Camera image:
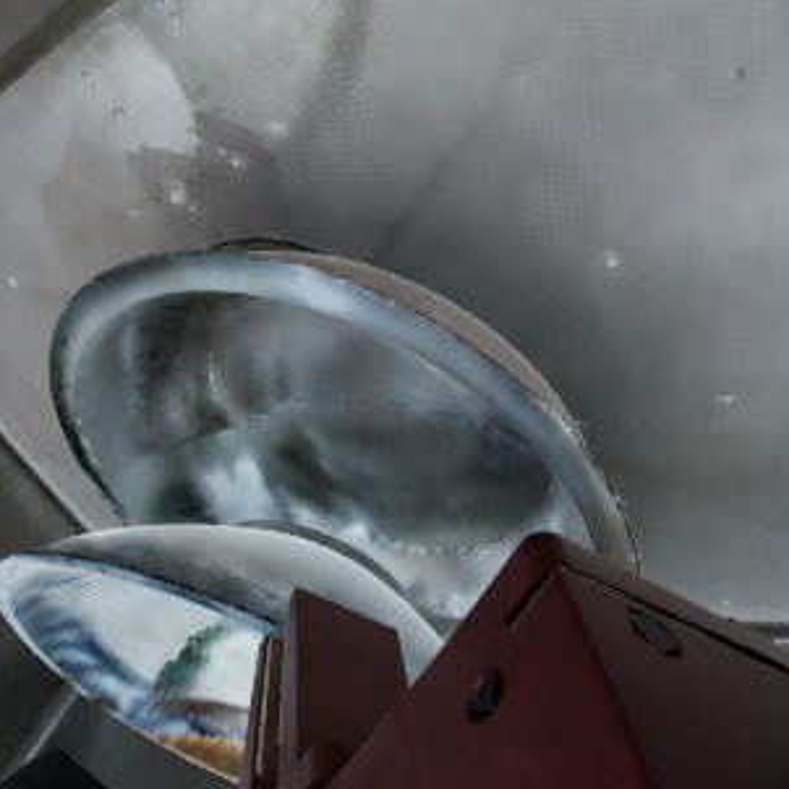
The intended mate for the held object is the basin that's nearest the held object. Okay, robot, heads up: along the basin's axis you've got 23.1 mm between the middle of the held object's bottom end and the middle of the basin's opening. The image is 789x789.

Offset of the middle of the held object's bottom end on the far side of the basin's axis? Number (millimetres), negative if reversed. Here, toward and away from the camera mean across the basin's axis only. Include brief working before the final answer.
Leading end at [313, 583], basin at [313, 528]
Gap along the axis ≈ 23.1 mm
Pushed straight in, it lands at [344, 528]
Its miss has a component of 15.9 px closer to the camera
Scale that way ≈ 1.49 px/mm
Offset = 15.9 / 1.49 = 10.7 mm
Answer: -10.7

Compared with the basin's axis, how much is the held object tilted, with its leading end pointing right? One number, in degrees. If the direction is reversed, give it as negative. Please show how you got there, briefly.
Leading end at [313, 583]
50 mm back along its center line: [248, 721]
If it were straight, that would be at [236, 714]
The difference has a component of 13.7 px right
At about 3.42 px/mm, that's 13.7 / 3.42 = 4.0 mm
Its back end leans asin(4.0 / 50) = 5° that way, so its leading end points left
Answer: -5
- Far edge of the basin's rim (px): [260, 624]
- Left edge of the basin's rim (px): [73, 388]
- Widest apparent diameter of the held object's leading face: 207 px
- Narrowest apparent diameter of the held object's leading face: 90 px
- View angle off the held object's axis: 65°
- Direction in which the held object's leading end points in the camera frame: [0.41, -0.72, 0.56]
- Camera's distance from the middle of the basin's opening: 28.2 cm
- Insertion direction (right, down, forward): [0.48, -0.68, 0.56]
